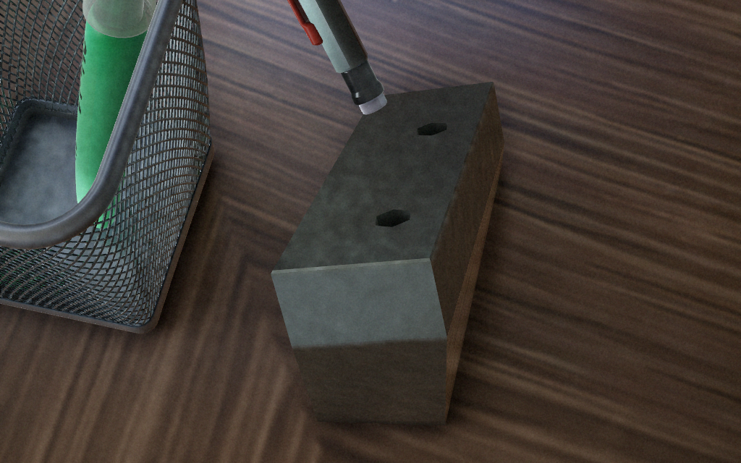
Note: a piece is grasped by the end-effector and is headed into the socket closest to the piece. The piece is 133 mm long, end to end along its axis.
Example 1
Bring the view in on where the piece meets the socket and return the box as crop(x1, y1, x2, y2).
crop(240, 0, 580, 340)
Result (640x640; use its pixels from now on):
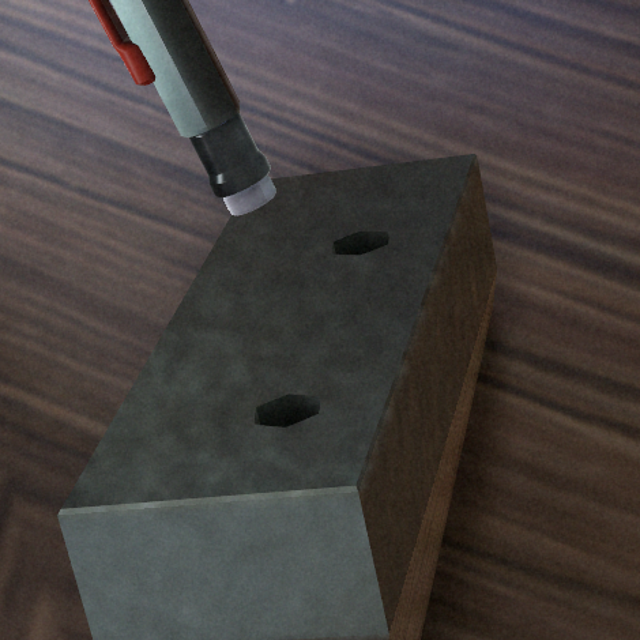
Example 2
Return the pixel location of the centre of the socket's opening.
[287, 410]
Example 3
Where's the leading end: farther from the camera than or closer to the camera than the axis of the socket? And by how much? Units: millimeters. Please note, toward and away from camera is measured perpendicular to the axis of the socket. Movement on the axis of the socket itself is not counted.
5.3 mm farther
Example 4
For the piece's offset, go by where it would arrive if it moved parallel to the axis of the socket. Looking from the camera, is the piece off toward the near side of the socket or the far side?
Far side
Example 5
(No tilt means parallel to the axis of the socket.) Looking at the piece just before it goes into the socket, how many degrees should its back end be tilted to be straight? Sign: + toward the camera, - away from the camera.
+7.8°
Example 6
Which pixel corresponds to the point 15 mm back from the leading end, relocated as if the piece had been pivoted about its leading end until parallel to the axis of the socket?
[229, 91]
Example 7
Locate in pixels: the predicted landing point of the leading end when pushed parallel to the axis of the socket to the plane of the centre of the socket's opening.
[296, 390]
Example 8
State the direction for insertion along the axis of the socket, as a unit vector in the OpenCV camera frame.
[0.21, 0.88, 0.43]
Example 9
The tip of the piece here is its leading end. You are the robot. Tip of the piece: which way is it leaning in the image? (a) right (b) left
a
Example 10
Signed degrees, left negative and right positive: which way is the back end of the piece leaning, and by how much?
-14.3°
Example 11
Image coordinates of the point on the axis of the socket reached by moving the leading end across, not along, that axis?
[244, 222]
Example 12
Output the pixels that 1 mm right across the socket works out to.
7.8
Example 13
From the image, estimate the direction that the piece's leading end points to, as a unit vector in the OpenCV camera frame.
[0.45, 0.84, 0.29]
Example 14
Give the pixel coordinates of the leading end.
[255, 205]
